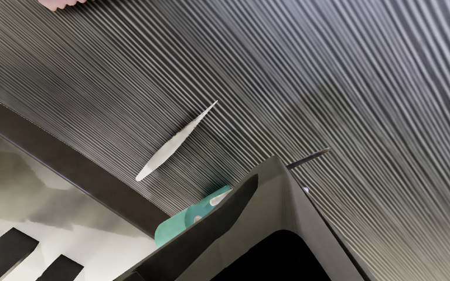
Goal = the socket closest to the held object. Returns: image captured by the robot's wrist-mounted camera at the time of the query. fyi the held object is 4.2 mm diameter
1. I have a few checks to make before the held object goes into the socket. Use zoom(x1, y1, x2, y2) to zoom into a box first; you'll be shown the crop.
zoom(160, 150, 260, 250)
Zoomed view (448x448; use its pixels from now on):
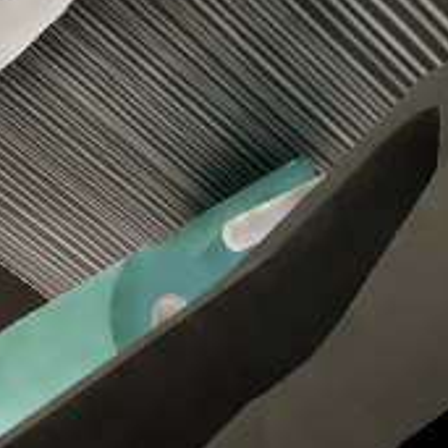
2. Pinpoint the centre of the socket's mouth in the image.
(173, 319)
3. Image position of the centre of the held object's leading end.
(233, 235)
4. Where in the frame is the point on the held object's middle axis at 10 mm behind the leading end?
(275, 216)
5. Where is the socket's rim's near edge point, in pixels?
(158, 327)
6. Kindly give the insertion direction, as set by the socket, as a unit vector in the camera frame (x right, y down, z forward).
[-0.68, 0.53, 0.50]
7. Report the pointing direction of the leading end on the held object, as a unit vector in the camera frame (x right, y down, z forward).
[-0.58, 0.48, 0.65]
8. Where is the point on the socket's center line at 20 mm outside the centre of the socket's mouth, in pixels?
(273, 269)
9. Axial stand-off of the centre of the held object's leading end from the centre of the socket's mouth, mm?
10 mm
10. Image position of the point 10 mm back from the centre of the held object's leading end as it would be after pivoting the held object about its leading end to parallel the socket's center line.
(283, 208)
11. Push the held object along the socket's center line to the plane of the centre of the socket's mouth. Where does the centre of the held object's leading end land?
(187, 260)
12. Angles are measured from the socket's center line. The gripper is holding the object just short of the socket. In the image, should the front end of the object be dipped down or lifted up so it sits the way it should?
down
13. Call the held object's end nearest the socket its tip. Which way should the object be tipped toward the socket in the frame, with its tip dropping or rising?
dropping
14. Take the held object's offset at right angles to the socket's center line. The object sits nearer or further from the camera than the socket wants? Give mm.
Further, 6 mm.
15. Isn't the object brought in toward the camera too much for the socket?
No
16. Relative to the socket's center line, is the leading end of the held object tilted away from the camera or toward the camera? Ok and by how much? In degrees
11° away
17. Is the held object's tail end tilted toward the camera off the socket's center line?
yes
